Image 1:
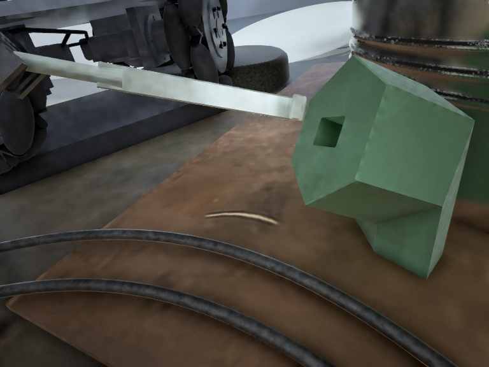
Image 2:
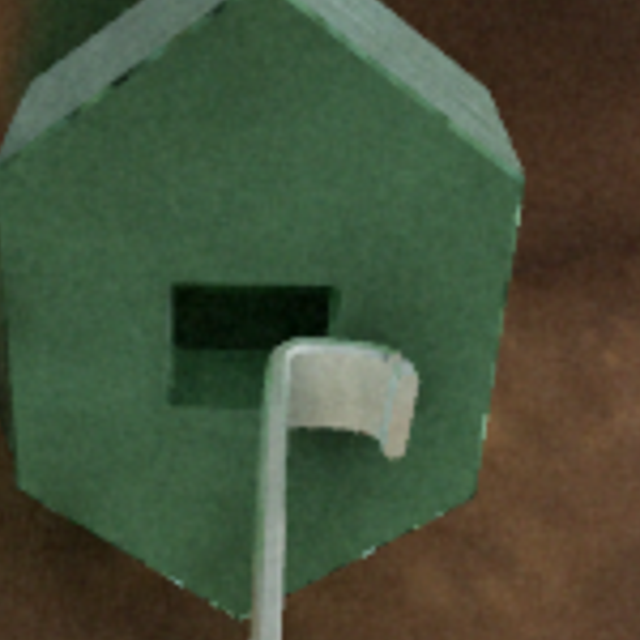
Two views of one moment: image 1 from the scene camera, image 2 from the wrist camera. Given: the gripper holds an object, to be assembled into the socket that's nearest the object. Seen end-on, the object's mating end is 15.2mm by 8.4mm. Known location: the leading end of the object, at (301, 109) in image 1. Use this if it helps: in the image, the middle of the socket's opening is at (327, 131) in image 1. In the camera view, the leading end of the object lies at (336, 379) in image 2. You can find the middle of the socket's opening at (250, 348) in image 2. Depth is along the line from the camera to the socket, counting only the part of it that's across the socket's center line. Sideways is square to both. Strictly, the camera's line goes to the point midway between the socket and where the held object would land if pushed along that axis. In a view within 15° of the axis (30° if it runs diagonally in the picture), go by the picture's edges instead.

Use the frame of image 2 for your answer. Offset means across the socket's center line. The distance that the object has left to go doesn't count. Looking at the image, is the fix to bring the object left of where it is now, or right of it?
The fix is to bring it left.

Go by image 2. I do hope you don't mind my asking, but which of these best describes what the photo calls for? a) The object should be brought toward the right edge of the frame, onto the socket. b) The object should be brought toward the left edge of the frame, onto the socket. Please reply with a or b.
b

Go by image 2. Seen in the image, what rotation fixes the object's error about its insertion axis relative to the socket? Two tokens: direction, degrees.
anticlockwise 3

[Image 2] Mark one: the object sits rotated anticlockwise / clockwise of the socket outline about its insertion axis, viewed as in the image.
clockwise

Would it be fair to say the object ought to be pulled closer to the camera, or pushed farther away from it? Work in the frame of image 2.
pushed

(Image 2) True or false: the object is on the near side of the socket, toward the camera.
True

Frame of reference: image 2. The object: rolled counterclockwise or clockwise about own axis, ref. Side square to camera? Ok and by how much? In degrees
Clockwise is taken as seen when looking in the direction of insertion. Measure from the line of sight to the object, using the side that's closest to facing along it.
9° clockwise

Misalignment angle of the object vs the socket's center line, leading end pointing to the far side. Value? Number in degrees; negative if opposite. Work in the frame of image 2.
-9

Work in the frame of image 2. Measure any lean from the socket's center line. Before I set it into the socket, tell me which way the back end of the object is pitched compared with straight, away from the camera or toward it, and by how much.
Away from the camera by 9°

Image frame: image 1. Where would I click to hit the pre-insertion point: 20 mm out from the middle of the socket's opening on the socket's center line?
(285, 116)

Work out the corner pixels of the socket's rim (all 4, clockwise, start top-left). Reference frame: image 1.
(321, 117), (345, 115), (335, 147), (312, 145)

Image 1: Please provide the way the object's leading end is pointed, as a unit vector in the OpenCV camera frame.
[0.96, 0.10, 0.24]

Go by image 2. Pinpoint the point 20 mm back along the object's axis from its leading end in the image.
(337, 492)

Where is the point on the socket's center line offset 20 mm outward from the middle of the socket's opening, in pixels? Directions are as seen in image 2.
(248, 418)

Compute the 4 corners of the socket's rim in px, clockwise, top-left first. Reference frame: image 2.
(164, 283), (340, 286), (331, 409), (164, 406)

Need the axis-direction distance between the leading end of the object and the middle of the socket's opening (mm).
18

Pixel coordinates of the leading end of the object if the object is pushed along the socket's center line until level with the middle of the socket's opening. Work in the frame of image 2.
(331, 318)

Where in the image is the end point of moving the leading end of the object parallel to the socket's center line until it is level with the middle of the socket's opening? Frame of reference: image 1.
(342, 124)

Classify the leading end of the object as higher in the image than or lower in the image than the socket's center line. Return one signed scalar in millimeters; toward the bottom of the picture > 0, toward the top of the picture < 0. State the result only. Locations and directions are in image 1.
-5

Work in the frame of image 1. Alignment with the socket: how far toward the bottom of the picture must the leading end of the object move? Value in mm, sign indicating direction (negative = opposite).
5
